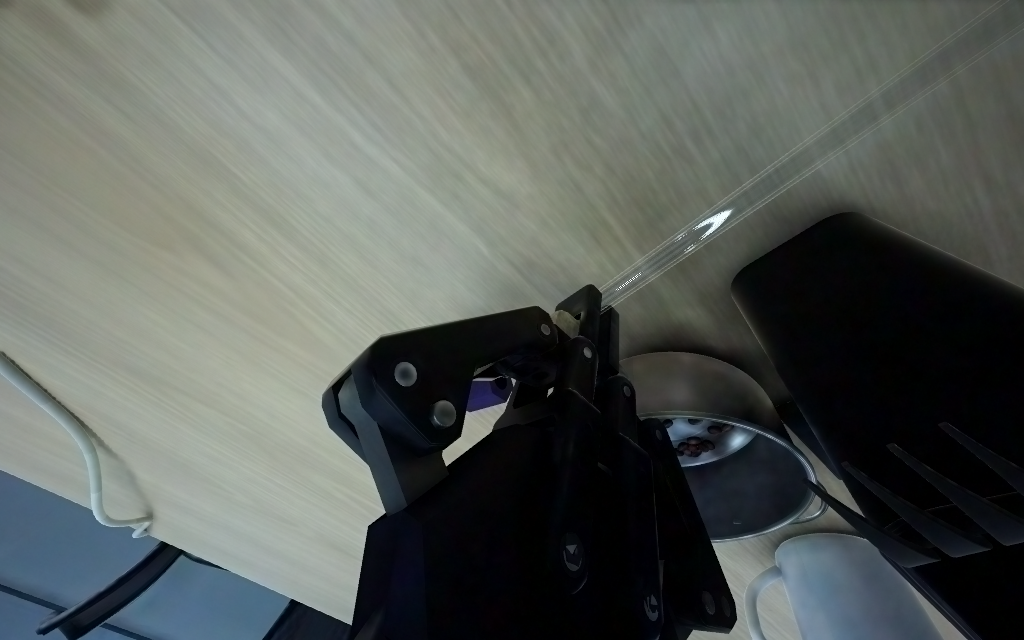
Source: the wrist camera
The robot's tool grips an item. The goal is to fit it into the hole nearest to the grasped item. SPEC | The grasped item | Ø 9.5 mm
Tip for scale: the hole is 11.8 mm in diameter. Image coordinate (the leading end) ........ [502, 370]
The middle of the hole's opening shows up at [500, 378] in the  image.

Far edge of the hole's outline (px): [505, 376]
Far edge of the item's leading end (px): [507, 368]
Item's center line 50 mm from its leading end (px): [578, 316]
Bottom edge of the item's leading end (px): [506, 378]
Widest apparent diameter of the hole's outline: 23 px
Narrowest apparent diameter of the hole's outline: 12 px
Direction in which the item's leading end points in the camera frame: [-0.69, 0.54, 0.47]
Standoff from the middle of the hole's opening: 4 mm
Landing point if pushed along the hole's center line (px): [495, 372]
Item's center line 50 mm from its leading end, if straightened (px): [592, 340]

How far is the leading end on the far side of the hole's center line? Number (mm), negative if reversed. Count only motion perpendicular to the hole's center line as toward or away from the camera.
-2

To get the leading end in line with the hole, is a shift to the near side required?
No

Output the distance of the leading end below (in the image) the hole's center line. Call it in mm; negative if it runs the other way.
-4

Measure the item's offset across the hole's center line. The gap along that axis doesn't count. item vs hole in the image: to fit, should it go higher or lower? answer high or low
low

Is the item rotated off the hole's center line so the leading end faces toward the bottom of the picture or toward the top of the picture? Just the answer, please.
Down

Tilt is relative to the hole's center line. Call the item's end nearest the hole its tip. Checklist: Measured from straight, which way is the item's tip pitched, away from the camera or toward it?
The tip is pitched 4.1° away from the camera.

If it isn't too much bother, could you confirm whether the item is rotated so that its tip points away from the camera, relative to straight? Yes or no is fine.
Yes
